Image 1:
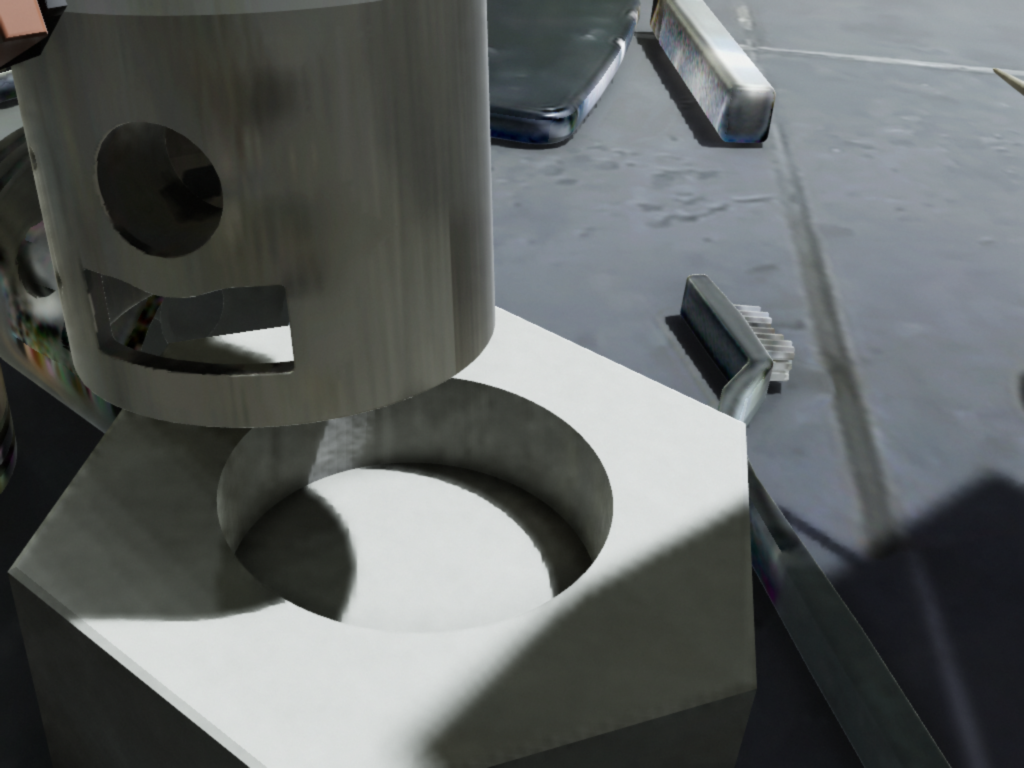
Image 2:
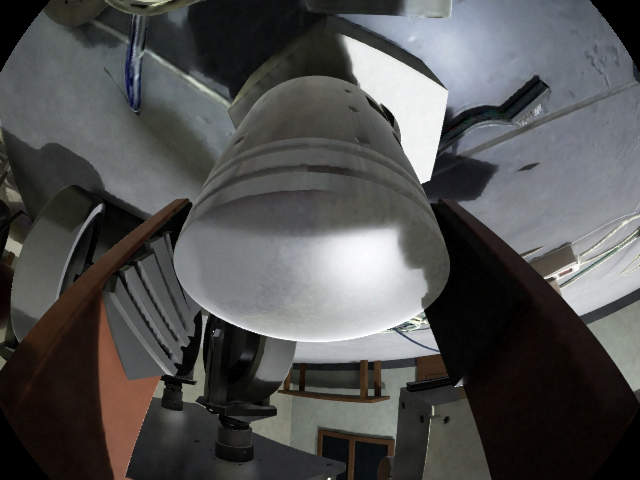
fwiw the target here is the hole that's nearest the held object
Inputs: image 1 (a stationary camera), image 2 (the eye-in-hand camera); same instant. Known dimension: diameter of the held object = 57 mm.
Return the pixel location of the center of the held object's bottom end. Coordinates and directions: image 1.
(289, 327)

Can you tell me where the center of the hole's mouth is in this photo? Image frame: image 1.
(418, 486)

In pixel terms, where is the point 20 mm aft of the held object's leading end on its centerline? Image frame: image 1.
(273, 187)

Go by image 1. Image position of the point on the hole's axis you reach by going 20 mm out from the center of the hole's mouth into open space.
(422, 375)

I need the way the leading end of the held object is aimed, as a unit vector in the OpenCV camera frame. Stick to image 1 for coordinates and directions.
[0.02, 0.89, 0.46]

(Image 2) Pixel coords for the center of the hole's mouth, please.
(341, 144)

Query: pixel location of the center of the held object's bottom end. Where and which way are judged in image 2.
(316, 149)

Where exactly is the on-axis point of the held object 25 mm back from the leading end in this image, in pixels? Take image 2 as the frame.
(314, 190)

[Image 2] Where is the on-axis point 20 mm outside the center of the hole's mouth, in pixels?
(342, 172)

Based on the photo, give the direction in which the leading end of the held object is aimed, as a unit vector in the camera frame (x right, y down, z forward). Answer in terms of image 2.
[0.01, -0.77, 0.64]

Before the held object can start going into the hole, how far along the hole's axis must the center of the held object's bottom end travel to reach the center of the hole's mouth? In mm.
24.2 mm

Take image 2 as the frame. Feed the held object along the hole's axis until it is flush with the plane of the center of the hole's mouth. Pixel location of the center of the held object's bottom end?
(318, 116)

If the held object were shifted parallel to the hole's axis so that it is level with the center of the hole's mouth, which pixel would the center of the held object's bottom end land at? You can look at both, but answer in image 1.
(295, 463)

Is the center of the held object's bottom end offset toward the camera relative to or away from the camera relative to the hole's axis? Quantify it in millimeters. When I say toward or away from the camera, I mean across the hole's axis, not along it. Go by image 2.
15.8 mm toward

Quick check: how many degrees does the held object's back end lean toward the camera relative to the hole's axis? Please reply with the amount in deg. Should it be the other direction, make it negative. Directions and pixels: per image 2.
+9

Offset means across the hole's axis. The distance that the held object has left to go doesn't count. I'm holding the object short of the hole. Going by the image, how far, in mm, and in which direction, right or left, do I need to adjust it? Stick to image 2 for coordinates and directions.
10.7 mm, right

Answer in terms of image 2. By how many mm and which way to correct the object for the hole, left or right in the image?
10.7 mm right

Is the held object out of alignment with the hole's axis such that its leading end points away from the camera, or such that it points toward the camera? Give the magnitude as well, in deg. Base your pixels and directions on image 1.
8 degrees toward

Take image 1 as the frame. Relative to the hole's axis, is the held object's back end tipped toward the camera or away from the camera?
away
